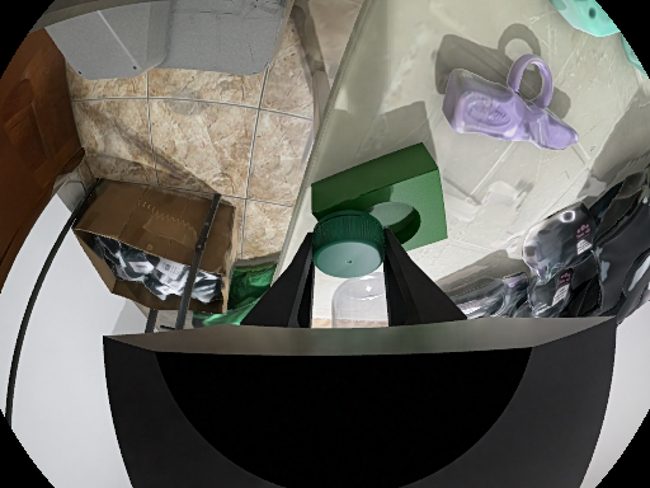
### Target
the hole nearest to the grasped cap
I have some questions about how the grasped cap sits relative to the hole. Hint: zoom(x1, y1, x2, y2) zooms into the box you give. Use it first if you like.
zoom(210, 150, 470, 410)
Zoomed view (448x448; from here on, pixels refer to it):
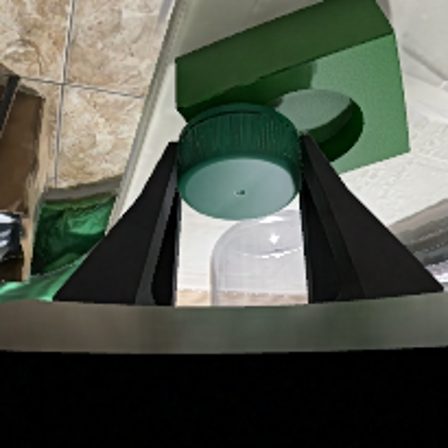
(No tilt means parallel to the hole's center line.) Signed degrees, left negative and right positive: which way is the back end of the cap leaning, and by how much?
-4°
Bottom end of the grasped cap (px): (238, 146)
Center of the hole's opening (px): (303, 135)
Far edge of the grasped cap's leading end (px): (248, 181)
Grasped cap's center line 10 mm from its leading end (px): (239, 169)
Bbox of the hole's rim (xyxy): [242, 89, 363, 172]
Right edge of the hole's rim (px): (364, 123)
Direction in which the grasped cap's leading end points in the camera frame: [0.02, -0.79, 0.61]
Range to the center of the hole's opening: 15.7 cm
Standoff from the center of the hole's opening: 2.6 mm
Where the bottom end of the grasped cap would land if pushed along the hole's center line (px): (238, 141)
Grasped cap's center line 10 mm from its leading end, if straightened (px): (241, 169)
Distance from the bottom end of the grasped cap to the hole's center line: 24.0 mm
